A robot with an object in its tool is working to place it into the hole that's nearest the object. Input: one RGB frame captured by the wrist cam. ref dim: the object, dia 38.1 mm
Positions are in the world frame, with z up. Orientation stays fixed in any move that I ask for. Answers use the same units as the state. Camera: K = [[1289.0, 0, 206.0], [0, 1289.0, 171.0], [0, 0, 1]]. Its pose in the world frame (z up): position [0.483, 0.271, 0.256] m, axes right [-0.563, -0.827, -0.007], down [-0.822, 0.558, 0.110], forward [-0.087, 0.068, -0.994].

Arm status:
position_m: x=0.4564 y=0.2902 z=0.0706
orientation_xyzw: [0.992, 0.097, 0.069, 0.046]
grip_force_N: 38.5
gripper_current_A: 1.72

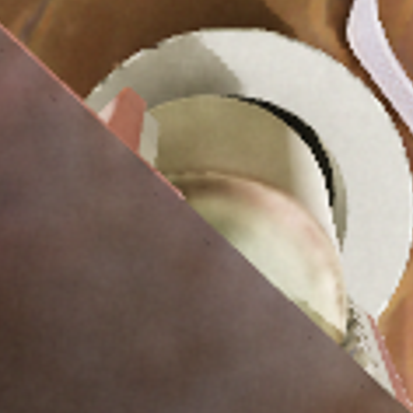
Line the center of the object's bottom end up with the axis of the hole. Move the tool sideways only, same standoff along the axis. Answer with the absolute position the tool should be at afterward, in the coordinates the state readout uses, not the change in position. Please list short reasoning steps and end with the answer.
Now at x=0.4564 y=0.2902 z=0.0706
Move by x=-0.0034 y=-0.0022 z=0.0000
x: 0.4564 - 0.0034 = 0.4530
y: 0.2902 - 0.0022 = 0.2880
z: 0.0706 + 0.0000 = 0.0706
So: x=0.4530 y=0.2880 z=0.0706
